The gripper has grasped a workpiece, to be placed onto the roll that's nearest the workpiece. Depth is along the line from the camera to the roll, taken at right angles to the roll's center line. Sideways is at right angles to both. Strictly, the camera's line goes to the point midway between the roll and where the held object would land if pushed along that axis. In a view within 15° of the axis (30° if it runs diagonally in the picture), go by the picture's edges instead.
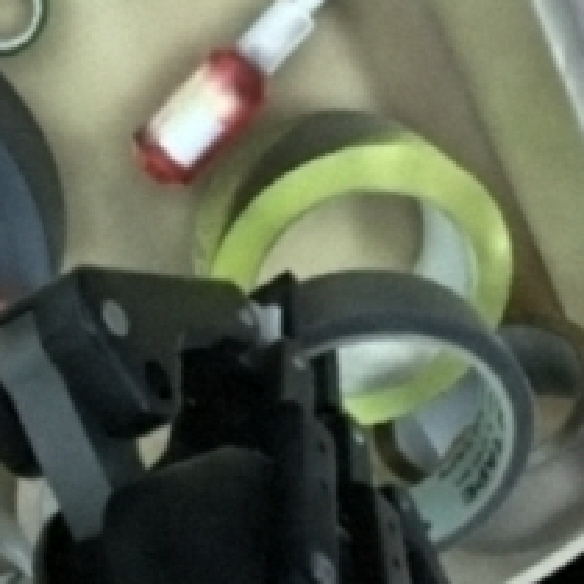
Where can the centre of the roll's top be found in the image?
[366, 298]

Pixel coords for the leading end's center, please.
[354, 411]

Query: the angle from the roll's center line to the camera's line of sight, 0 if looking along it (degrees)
31 deg

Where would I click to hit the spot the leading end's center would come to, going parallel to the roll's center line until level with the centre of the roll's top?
[321, 339]

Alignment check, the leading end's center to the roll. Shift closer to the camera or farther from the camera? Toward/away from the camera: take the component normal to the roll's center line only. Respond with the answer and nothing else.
closer

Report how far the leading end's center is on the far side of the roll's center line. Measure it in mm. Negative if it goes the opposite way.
6.4

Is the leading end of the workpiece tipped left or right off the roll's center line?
right

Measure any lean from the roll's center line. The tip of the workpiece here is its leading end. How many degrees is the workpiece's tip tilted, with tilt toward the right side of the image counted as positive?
4°

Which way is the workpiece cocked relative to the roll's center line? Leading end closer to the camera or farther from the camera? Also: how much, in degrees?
farther, 3 deg

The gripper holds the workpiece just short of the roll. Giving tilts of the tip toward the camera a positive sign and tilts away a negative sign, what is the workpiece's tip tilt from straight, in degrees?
-3°

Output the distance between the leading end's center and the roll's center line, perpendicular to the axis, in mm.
20.9 mm
